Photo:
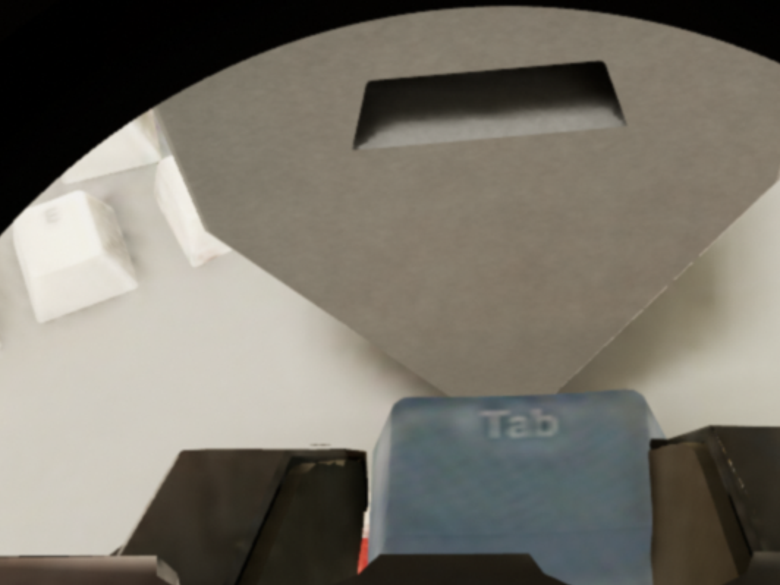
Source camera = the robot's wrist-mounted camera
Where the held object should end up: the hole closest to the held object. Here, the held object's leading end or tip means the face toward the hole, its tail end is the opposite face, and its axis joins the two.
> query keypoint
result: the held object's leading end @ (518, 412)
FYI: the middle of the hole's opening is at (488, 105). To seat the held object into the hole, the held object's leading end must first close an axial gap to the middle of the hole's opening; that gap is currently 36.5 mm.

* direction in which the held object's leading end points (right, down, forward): [-0.03, -0.82, 0.57]
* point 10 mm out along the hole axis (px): (496, 185)
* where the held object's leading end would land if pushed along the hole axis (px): (485, 92)
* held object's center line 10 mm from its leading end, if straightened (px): (529, 514)
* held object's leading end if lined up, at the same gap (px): (520, 422)

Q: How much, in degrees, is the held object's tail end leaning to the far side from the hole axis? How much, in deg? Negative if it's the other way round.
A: -10

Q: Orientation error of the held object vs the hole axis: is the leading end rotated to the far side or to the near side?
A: far side

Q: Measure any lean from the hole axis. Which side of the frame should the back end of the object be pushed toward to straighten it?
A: Right

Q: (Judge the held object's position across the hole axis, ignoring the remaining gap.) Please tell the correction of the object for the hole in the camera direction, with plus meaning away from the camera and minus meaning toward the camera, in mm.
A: +2.2 mm

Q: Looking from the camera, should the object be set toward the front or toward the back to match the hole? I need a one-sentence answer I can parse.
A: It should be set toward the back.
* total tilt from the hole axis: 10 degrees
